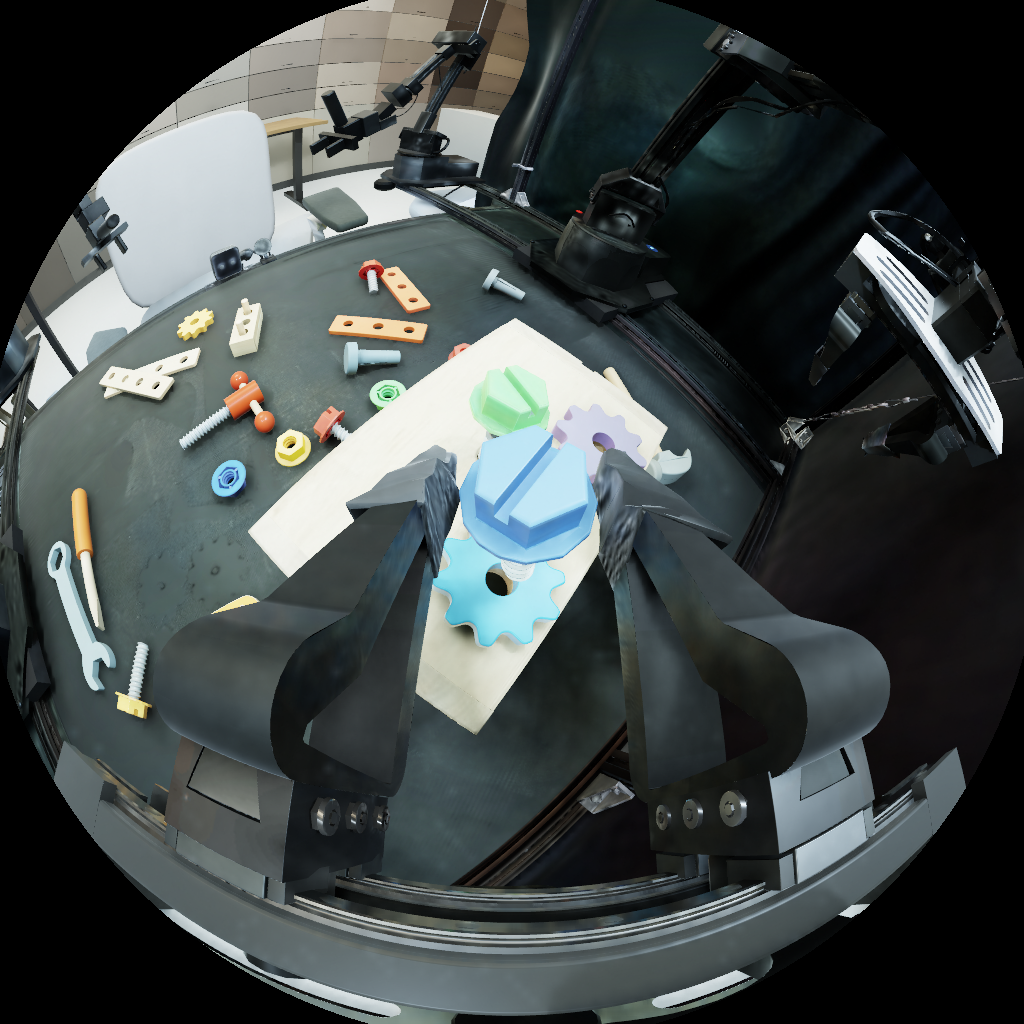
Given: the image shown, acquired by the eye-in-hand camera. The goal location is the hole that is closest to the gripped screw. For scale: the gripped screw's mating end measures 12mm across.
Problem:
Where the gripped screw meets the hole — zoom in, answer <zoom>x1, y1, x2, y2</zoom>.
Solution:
<zoom>450, 490, 610, 650</zoom>
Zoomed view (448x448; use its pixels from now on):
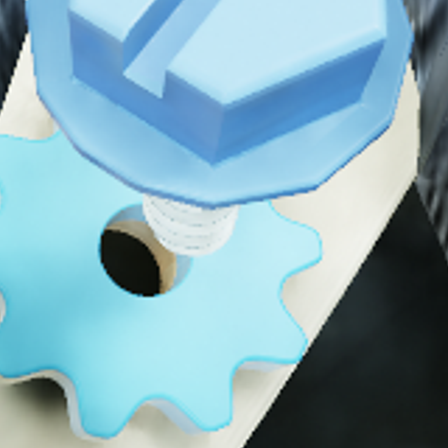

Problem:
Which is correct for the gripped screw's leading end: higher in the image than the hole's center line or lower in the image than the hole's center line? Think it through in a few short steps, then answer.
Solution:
Leading end at (192, 218), hole at (146, 250)
Gap along the axis ≈ 14.3 mm
Pushed straight in, it lands at (165, 244)
Its miss has a component of 7.2 px up in the image
Scale that way ≈ 6.88 px/mm
Offset = 7.2 / 6.88 = 1.0 mm
Answer: higher

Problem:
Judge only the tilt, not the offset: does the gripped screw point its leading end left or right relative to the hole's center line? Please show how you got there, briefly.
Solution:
Leading end at (192, 218)
30 mm back along its center line: (210, 114)
If it were straight, that would be at (272, 140)
The difference has a component of 58.6 px left
At about 9.37 px/mm, that's 58.6 / 9.37 = 6.3 mm
Its rear end leans asin(6.3 / 30) = 12° that way, so its leading end points right
Answer: right

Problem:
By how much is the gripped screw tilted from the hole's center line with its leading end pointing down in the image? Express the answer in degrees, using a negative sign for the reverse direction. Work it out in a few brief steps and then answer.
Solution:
Leading end at (192, 218)
30 mm back along its center line: (210, 114)
If it were straight, that would be at (272, 140)
The difference has a component of 23.4 px up in the image
At about 9.2 px/mm, that's 23.4 / 9.2 = 2.5 mm
Its rear end leans asin(2.5 / 30) = 5° that way, so its leading end points down in the image
Answer: 5

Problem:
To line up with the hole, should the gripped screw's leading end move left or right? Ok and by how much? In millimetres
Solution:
left, 2.7 mm
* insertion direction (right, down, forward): [-0.25, 0.40, 0.88]
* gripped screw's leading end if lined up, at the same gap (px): (171, 224)
